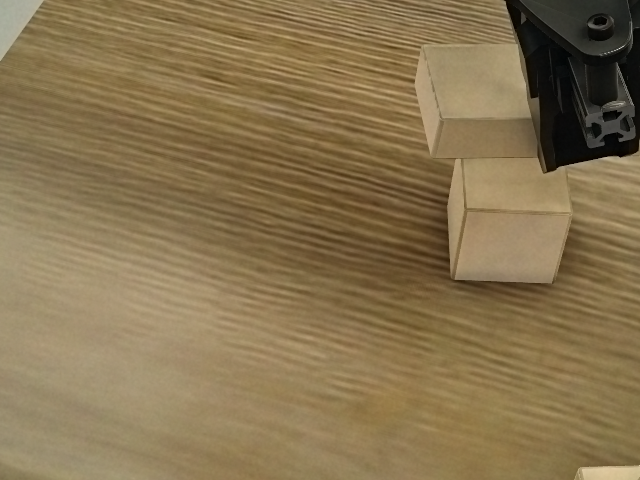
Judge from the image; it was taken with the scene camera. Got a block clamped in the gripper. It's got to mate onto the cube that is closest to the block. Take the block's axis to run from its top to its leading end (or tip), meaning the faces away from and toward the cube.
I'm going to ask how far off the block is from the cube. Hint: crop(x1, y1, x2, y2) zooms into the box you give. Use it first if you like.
crop(310, 0, 640, 330)
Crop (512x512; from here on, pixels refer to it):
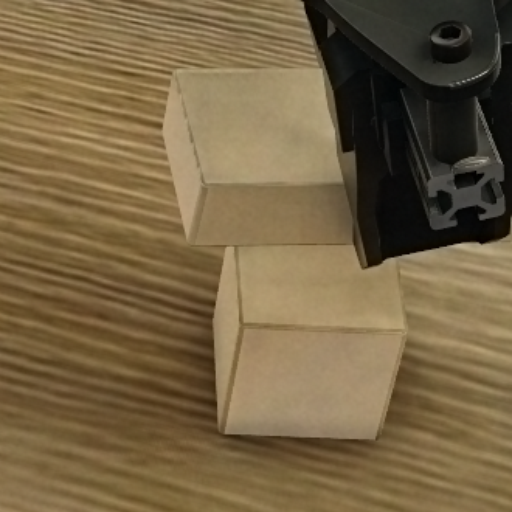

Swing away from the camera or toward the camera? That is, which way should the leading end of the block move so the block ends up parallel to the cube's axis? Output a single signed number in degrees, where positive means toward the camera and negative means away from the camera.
-1

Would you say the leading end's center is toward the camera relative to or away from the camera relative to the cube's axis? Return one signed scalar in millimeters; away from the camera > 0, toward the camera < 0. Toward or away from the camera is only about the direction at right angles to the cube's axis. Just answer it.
-5.4

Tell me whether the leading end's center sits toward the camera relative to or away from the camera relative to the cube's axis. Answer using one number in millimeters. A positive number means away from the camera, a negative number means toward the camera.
-5.4

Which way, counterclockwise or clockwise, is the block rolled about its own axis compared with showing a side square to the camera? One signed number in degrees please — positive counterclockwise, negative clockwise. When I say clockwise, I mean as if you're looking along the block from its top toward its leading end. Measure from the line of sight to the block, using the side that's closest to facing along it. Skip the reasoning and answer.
23

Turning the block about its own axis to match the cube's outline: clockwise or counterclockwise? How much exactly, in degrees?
7 deg clockwise

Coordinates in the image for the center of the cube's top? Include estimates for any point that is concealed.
(318, 269)

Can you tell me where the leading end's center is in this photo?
(349, 185)

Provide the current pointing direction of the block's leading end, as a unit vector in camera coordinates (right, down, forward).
[-0.09, 0.66, 0.75]

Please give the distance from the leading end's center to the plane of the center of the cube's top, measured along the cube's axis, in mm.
26.5

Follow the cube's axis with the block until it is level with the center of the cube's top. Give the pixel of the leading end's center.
(324, 292)

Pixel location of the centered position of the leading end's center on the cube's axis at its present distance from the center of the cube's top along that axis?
(342, 162)
